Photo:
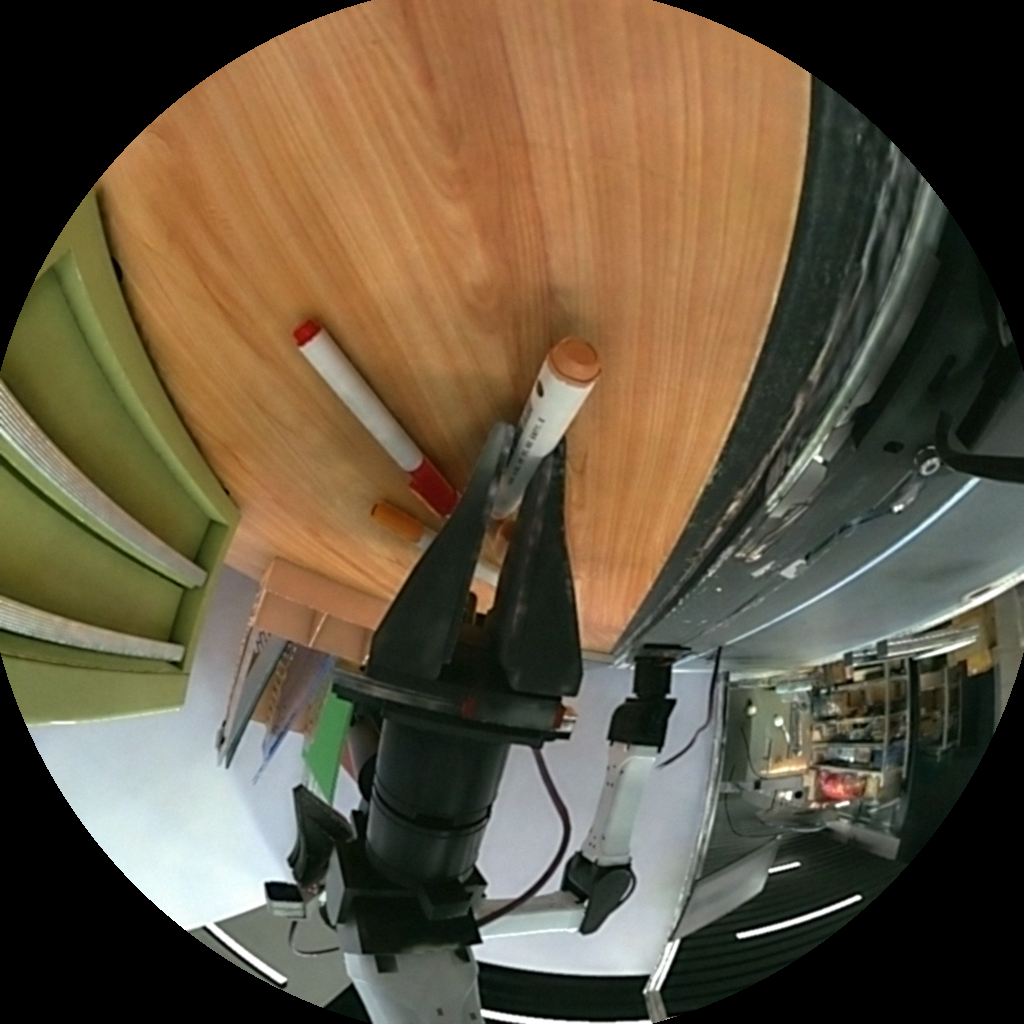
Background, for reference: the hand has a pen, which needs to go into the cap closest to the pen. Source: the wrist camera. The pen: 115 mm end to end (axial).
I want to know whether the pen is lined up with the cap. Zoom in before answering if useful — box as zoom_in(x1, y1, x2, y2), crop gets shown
zoom_in(440, 470, 550, 580)
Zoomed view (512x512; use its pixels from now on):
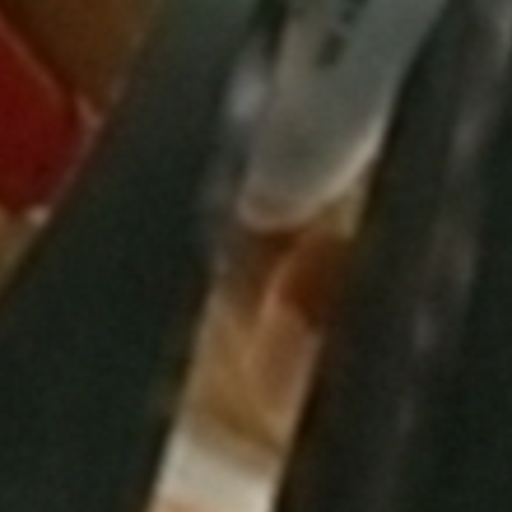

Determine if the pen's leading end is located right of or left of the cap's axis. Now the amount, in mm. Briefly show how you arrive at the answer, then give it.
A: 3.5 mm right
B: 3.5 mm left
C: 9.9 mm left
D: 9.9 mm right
Leading end at (253, 225), cap at (331, 282)
Gap along the axis ≈ 8.3 mm
Pushed straight in, it lands at (244, 257)
Its miss has a component of 89.7 px left
Scale that way ≈ 9.1 px/mm
Offset = 89.7 / 9.1 = 9.9 mm
Final answer: C

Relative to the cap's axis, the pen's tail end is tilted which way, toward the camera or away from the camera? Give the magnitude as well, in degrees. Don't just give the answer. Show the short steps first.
If it were straight, the pen would be seen about 26° from end-on
It's seen about 21° from end-on
Its tail end leans 26 - 21 = 5° toward the camera, so its leading end points away from the camera
Final answer: toward, 5°

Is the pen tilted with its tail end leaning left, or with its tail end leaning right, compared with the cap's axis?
right
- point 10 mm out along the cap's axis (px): (346, 244)
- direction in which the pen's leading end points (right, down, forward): [-0.20, 0.33, 0.92]
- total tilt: 7°
